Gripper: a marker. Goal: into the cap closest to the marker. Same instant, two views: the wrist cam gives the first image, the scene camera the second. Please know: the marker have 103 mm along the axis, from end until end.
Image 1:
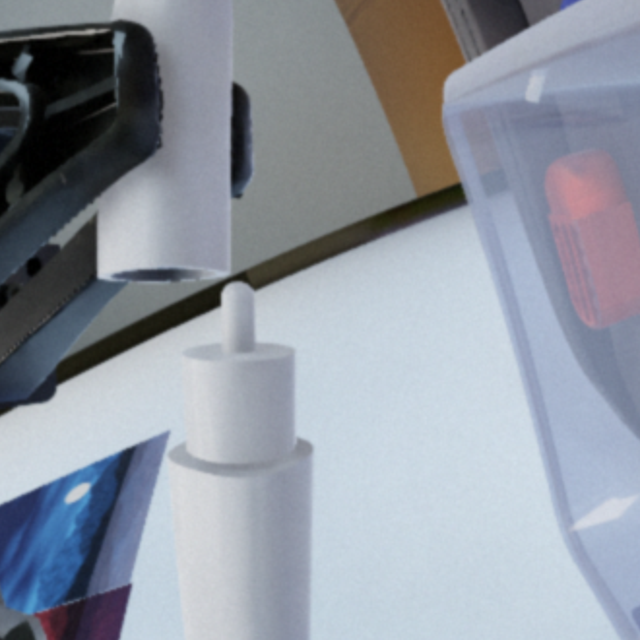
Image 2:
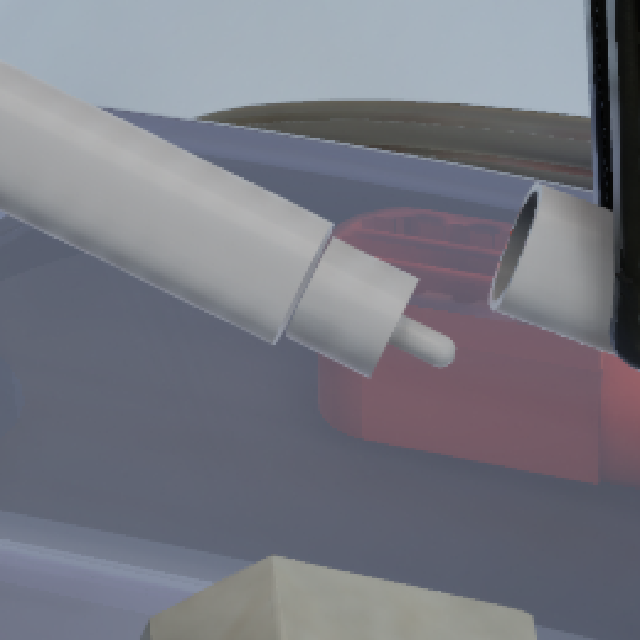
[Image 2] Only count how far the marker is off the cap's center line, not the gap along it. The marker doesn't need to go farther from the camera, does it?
Yes, it does.
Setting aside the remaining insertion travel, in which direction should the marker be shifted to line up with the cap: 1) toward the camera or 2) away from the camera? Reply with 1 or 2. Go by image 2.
2
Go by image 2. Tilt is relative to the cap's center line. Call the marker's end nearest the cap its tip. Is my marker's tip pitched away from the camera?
No.
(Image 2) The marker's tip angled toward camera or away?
toward
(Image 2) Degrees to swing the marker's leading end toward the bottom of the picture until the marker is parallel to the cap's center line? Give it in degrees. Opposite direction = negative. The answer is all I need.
-5.6
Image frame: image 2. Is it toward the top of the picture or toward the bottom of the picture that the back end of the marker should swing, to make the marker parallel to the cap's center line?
down
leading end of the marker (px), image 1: x=237, y=281
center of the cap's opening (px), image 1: x=163, y=275
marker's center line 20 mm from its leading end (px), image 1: x=242, y=491
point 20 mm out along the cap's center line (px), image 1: x=168, y=465
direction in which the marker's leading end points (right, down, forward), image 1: [0.00, -0.94, -0.33]
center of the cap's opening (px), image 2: x=515, y=246
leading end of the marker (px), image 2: x=454, y=358
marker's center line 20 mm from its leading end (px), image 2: x=262, y=263
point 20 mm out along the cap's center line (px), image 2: x=315, y=171
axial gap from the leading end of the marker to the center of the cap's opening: 1.8 mm
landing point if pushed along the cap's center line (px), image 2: x=472, y=364
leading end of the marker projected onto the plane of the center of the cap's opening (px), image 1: x=237, y=260
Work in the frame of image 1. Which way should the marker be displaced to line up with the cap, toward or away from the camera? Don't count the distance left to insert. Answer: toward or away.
away
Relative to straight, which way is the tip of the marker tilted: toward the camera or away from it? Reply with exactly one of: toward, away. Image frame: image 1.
toward
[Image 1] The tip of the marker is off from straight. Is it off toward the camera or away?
toward
